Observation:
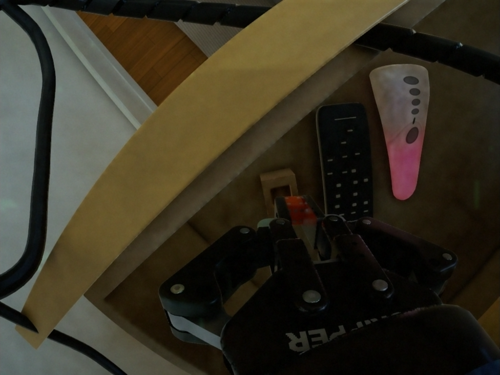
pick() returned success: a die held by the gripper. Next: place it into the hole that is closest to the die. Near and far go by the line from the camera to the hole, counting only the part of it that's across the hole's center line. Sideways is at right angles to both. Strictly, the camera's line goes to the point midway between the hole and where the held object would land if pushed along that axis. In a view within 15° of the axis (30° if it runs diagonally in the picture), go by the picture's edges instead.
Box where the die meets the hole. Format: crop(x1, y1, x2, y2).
crop(240, 140, 340, 240)
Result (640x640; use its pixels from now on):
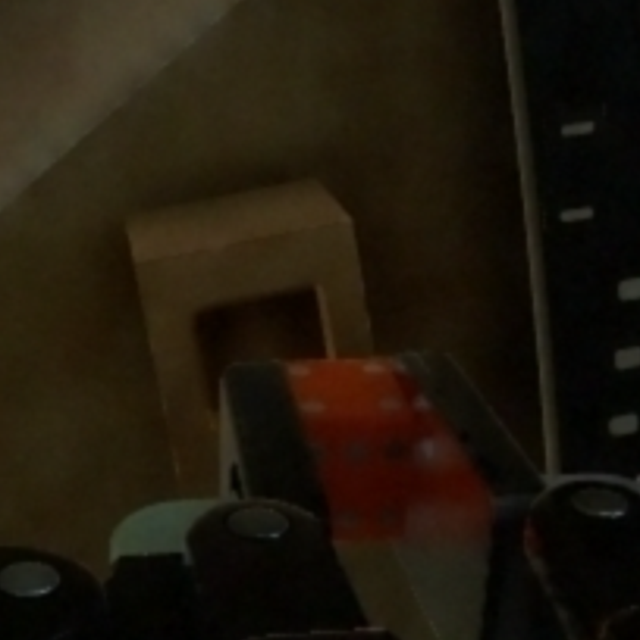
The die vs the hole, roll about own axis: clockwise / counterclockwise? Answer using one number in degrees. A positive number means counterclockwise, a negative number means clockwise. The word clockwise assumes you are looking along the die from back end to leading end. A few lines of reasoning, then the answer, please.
Across its leading end, its midline runs from [259, 418] to [391, 413]
Matched to the hole, that would run from [259, 429] to [391, 402]
So it's rolled about 11° clockwise
Final answer: -11
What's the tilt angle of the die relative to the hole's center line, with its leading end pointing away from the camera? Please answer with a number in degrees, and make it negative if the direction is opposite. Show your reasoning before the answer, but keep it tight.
Leading end at [326, 415]
10 mm back along its center line: [343, 460]
If it were straight, that would be at [341, 446]
The difference has a component of 14.0 px farther from the camera
At about 8.57 px/mm, that's 14.0 / 8.57 = 1.6 mm
Its back end leans asin(1.6 / 10) = 9° that way, so its leading end points closer to the camera
Final answer: -9
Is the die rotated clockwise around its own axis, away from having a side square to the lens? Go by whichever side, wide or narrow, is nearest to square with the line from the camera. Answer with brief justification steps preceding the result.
Across its leading end, its midline runs from [259, 418] to [391, 413]
Square to the camera, that would run from [263, 440] to [388, 390]
So it's rolled about 22° clockwise
Final answer: yes
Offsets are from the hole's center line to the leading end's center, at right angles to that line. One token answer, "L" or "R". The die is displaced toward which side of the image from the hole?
R
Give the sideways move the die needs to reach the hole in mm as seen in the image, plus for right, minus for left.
-3.5 mm
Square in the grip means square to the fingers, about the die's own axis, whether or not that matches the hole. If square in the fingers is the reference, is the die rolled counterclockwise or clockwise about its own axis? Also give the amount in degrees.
clockwise, 1 degree
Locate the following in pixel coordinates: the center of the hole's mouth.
[267, 359]
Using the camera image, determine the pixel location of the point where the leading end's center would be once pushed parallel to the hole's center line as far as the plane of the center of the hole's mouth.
[291, 348]
